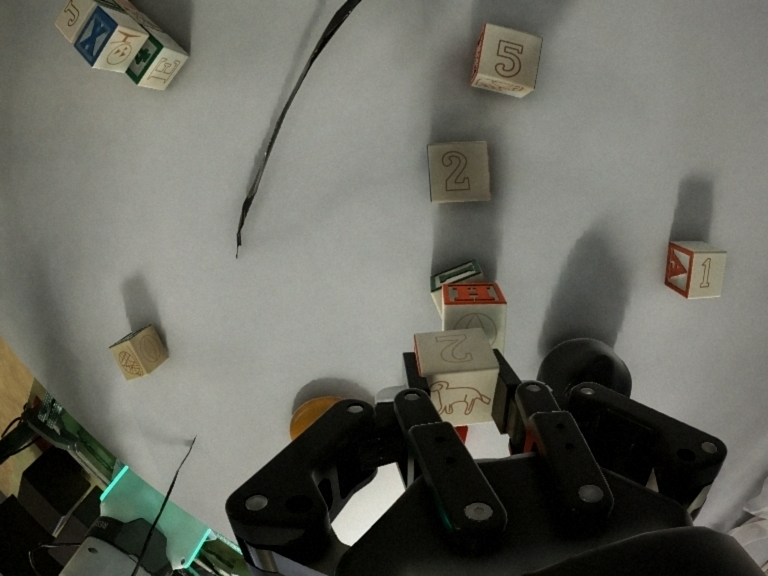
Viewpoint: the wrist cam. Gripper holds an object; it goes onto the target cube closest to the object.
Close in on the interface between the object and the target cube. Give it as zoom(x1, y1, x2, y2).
zoom(350, 220, 540, 410)
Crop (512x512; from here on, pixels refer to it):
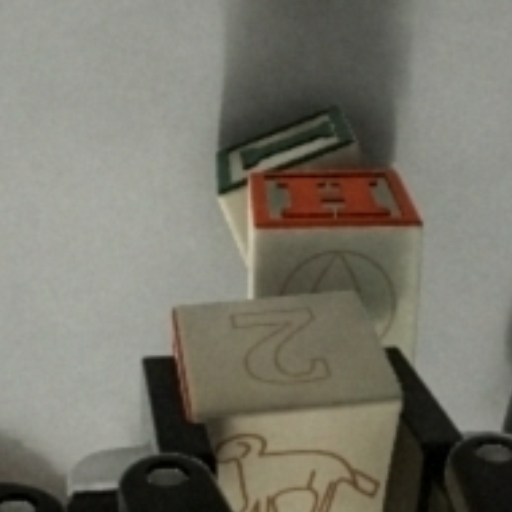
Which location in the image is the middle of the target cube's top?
(337, 307)
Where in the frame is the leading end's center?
(264, 370)
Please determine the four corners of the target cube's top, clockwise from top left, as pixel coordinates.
(251, 225), (426, 222), (414, 382), (251, 386)
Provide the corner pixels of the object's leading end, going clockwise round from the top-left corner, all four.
(169, 302), (357, 286), (348, 430), (175, 447)
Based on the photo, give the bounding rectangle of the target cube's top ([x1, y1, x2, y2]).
[251, 222, 426, 386]
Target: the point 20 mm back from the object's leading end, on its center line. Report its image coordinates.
(284, 442)
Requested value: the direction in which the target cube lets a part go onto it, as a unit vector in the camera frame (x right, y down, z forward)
[0.11, -0.31, 0.94]
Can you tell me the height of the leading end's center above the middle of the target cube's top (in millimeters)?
8.9
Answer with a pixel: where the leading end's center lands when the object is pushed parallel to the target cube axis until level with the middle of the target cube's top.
(262, 346)
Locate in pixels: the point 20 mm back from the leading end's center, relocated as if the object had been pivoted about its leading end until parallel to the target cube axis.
(268, 432)
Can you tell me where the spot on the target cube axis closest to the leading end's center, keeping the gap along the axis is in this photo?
(342, 330)
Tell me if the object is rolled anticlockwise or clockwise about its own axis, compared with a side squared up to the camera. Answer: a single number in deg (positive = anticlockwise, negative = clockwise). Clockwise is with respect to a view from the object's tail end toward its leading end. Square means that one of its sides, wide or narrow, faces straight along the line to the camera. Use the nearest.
-14.0
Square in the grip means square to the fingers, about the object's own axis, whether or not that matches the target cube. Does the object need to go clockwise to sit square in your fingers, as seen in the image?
Yes
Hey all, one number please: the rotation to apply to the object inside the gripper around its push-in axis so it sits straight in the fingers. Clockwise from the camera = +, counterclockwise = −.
2.9°
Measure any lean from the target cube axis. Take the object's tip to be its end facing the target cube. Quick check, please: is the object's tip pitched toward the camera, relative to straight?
Yes
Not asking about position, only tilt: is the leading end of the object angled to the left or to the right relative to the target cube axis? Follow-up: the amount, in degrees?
6.2° left
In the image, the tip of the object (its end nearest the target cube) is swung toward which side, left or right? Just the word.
left
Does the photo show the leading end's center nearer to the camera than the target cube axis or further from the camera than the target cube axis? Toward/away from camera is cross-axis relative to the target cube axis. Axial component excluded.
Further
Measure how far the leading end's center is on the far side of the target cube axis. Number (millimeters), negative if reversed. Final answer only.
5.1
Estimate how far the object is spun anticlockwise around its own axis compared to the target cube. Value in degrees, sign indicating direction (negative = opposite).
0.7
